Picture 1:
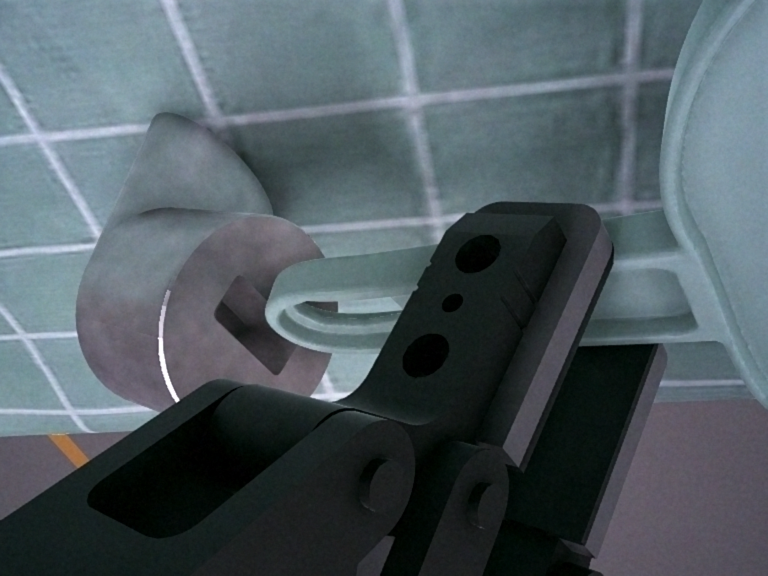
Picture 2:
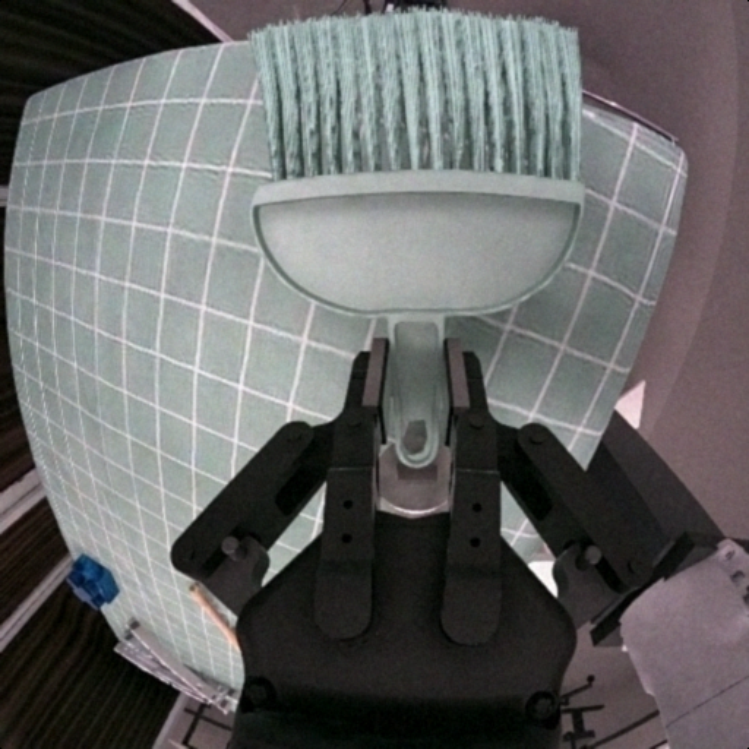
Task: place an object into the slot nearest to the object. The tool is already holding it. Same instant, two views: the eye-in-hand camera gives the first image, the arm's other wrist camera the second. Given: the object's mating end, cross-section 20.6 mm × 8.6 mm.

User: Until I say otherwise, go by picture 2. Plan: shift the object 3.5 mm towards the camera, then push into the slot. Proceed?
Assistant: Not yet. Swing the object's rear end 14° towards the camera, pivoting on its leading end. Then make that move, and slide it straight in.
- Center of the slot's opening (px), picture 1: (258, 326)
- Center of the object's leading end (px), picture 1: (277, 313)
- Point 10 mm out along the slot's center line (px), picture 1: (292, 333)
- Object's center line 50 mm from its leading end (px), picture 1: (512, 290)
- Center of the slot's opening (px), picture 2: (417, 472)
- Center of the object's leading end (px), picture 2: (416, 463)
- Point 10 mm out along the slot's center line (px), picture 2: (416, 462)
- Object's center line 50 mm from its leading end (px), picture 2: (416, 379)
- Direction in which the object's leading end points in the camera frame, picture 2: [0.07, 0.85, 0.52]
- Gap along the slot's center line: 3.3 mm
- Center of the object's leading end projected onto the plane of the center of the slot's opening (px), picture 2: (416, 466)
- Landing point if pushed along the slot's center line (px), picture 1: (266, 311)
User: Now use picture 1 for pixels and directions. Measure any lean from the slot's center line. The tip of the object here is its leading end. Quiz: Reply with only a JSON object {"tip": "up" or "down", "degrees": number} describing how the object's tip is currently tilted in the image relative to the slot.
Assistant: {"tip": "down", "degrees": 13}
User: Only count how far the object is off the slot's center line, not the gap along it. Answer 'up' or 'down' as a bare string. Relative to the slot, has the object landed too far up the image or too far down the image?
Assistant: up
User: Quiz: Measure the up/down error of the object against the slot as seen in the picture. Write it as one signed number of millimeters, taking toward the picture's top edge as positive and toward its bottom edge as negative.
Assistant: +3.3 mm
